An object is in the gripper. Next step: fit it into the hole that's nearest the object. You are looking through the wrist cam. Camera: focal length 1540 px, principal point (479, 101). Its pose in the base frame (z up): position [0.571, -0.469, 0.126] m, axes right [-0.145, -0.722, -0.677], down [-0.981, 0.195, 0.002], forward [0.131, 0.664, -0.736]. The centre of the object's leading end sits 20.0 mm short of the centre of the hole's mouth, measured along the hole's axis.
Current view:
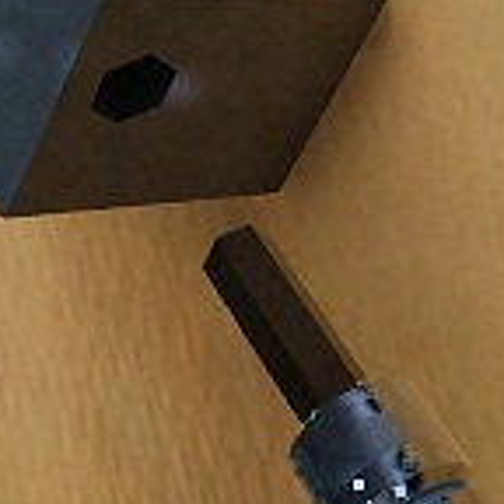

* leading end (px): (232, 246)
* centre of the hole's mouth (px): (133, 89)
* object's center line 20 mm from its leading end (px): (337, 404)
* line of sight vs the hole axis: 52°
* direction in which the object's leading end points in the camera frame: [-0.54, -0.63, 0.56]
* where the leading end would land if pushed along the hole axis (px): (138, 102)
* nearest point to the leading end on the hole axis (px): (228, 234)
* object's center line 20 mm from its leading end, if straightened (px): (340, 412)

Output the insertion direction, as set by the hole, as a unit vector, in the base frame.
[0.80, 0.60, 0.00]

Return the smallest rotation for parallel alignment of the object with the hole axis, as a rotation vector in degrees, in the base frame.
[2, -2, -3]

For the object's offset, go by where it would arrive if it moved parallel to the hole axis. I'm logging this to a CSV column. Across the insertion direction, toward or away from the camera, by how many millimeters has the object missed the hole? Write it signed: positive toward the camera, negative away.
-2.1

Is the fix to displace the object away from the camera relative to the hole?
No

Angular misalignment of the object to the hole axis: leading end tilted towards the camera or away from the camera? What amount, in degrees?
away, 4°

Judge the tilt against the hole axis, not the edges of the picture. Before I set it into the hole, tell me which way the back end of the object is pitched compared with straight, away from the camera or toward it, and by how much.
Toward the camera by 4°
